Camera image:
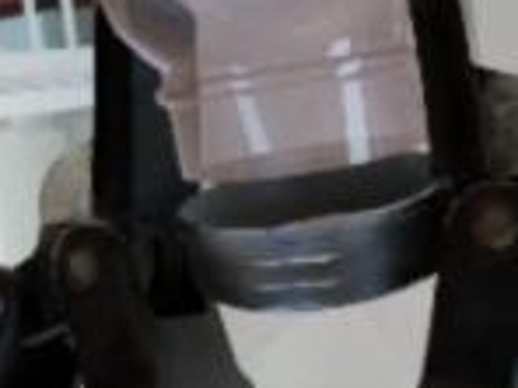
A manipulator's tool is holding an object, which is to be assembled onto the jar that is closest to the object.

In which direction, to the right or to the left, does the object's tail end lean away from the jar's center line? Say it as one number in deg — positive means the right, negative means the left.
1
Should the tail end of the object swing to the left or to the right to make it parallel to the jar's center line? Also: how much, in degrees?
Left, 1°
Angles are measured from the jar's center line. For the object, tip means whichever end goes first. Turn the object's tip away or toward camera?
away
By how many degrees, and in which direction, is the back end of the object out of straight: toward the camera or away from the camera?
5°, away from the camera
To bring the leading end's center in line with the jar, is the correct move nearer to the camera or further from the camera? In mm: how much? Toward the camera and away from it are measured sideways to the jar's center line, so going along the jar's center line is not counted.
Hard to tell from this view: probably between 19.0 mm nearer and 1.0 mm further. I'd look again from closer, or from another side.
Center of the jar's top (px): [308, 157]
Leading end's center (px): [314, 185]
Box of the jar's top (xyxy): [182, 134, 431, 183]
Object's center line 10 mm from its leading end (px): [325, 247]
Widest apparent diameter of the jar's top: 252 px
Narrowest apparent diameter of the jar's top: 28 px
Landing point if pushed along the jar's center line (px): [309, 156]
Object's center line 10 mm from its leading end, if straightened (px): [324, 249]
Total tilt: 5°
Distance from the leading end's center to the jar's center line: 1.7 mm
